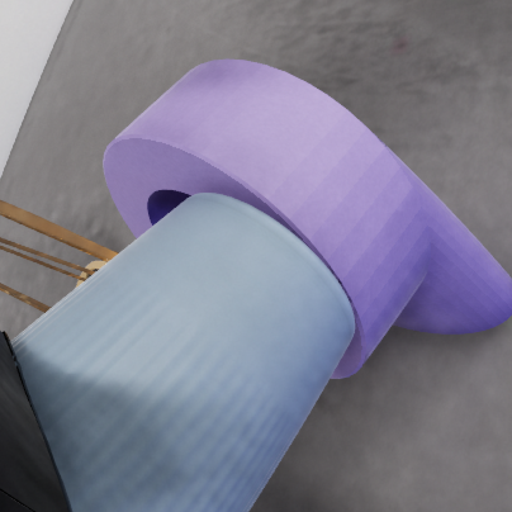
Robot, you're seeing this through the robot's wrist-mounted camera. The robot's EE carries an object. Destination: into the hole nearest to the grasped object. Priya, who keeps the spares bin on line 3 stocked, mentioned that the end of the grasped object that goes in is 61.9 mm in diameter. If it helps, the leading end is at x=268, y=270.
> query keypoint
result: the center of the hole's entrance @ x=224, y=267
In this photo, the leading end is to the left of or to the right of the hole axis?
Right
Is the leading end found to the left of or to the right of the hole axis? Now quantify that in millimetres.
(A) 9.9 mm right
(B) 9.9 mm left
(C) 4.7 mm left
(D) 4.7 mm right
A
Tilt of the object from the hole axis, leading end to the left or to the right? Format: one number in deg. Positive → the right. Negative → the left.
-1
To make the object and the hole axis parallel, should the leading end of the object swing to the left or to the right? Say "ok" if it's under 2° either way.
ok
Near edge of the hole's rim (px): x=250, y=233
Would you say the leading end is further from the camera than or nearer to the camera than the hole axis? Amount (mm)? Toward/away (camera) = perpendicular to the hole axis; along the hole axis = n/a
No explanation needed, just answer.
24.3 mm nearer
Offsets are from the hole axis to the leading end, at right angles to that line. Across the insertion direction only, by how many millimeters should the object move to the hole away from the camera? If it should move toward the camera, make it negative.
+24.3 mm
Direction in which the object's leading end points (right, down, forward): [0.67, -0.73, 0.17]
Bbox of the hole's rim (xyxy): [147, 189, 307, 338]
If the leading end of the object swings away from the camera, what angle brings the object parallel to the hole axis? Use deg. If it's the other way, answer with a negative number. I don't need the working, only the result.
1
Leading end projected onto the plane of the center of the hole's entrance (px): x=271, y=267
